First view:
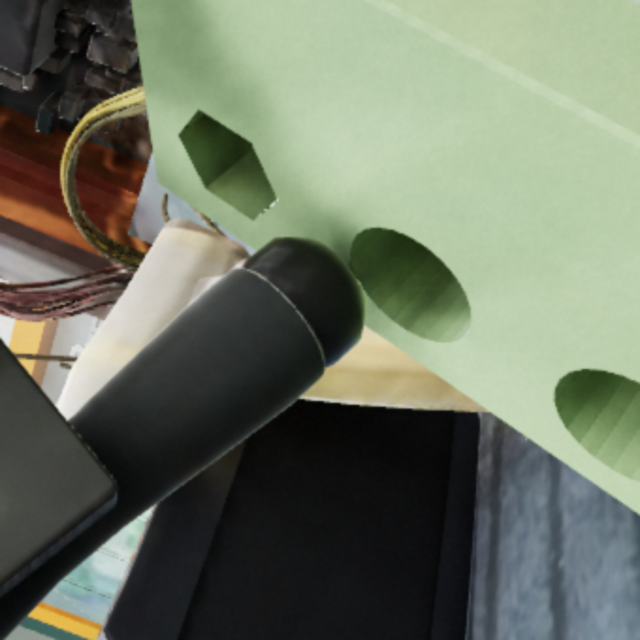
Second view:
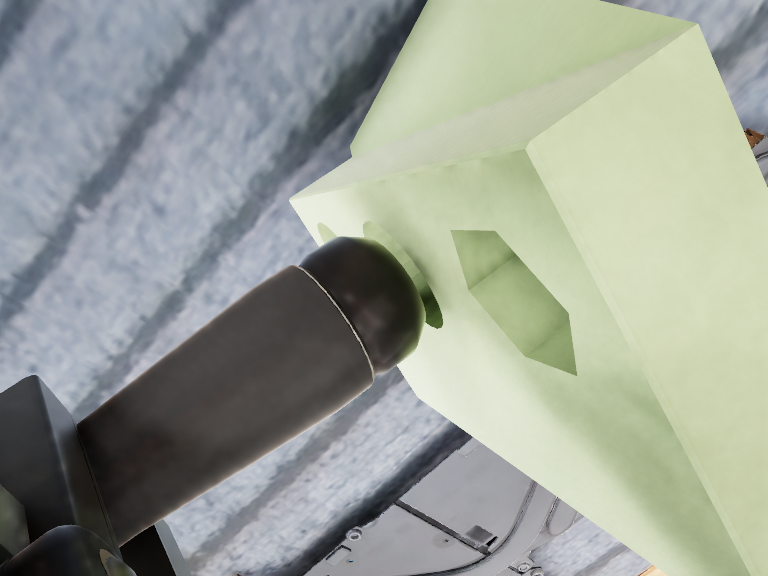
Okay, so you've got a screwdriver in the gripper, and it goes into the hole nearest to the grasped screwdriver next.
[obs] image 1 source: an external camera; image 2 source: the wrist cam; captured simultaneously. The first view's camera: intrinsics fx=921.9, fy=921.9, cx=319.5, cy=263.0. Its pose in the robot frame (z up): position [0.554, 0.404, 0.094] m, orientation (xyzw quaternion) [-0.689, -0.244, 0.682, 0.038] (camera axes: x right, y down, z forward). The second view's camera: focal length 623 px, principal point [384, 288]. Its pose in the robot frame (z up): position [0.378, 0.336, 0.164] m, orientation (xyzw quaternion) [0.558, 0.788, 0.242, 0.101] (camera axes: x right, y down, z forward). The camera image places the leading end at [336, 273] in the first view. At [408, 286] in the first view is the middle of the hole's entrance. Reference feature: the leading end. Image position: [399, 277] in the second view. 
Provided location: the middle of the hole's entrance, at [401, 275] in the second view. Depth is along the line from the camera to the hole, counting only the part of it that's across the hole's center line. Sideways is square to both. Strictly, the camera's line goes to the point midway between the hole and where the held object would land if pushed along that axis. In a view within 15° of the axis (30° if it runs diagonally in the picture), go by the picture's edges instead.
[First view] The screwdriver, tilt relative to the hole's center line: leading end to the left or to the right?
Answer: right

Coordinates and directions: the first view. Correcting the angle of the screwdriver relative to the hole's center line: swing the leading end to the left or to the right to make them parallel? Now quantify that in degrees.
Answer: left, 5°

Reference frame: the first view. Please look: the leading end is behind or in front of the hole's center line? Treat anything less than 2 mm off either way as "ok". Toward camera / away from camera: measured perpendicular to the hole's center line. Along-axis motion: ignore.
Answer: behind

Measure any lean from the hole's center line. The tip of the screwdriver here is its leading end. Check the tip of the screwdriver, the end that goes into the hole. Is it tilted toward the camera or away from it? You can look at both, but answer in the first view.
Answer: Toward the camera

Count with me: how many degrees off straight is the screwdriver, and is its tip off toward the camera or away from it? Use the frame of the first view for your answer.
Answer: 4 degrees, toward the camera.
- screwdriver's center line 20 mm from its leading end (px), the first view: [242, 352]
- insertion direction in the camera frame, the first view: [0.62, -0.61, 0.48]
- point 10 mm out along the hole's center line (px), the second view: [354, 309]
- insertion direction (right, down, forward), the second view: [0.79, -0.57, 0.21]
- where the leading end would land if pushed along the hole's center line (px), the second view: [416, 265]
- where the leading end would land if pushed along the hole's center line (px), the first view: [349, 260]
